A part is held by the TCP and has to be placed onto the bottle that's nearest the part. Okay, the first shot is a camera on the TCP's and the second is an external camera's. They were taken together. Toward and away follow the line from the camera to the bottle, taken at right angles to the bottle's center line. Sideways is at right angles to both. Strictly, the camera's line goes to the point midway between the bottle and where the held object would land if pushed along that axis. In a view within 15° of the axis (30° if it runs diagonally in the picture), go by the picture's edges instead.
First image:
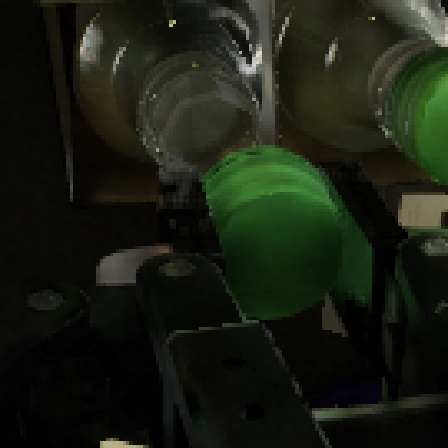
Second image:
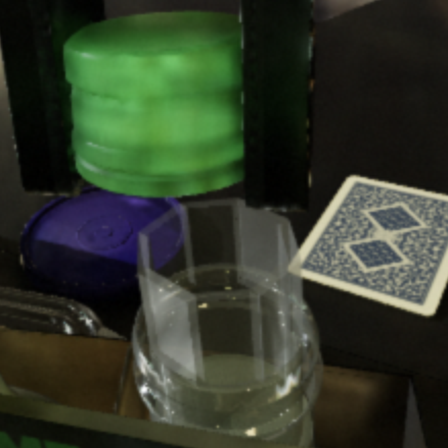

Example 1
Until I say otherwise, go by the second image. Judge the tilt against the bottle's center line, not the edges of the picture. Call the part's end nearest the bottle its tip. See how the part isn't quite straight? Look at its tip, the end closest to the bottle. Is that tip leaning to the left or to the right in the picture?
Left
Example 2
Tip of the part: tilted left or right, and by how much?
Left by 3°
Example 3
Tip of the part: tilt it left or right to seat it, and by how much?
Right by 3°
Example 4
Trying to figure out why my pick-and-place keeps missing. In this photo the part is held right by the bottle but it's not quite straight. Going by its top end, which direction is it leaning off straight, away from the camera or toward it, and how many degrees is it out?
Away from the camera, 9°
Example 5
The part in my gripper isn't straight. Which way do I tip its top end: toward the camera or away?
Toward the camera.
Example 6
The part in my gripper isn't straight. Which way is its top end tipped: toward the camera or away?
Away from the camera.
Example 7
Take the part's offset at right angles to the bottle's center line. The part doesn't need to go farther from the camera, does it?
No, it doesn't.
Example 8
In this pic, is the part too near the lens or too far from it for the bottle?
Too far
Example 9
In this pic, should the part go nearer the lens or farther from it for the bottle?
Nearer
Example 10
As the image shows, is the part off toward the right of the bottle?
No
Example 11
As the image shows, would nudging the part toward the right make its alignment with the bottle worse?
No
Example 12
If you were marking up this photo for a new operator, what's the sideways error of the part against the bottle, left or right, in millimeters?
Left, 5 mm
